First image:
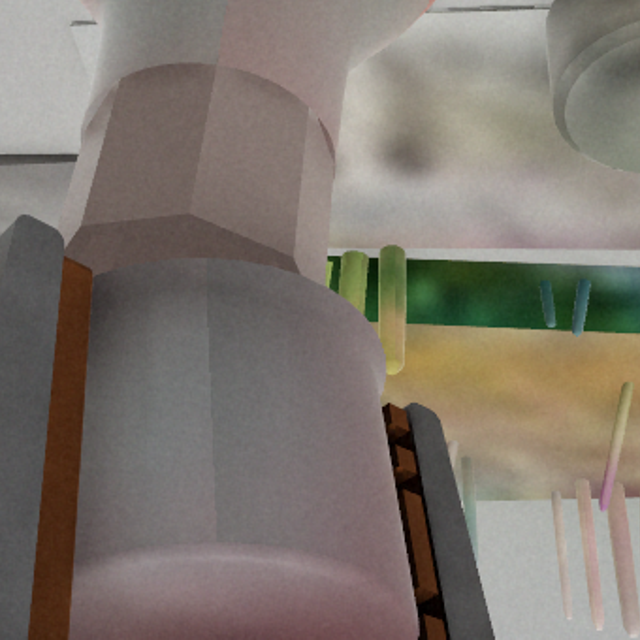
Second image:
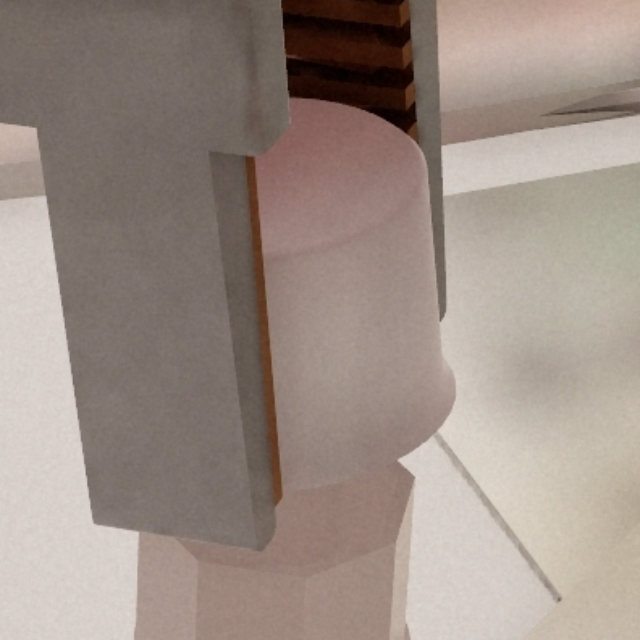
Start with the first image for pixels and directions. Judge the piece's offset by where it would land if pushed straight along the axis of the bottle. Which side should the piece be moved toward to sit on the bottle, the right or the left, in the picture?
left

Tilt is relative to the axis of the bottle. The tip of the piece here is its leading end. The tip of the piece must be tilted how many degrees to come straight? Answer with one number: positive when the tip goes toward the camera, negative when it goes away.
+6°

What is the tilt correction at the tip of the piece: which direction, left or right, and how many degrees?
Right, 9°

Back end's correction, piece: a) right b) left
b

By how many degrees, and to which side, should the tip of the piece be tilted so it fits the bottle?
9° to the right
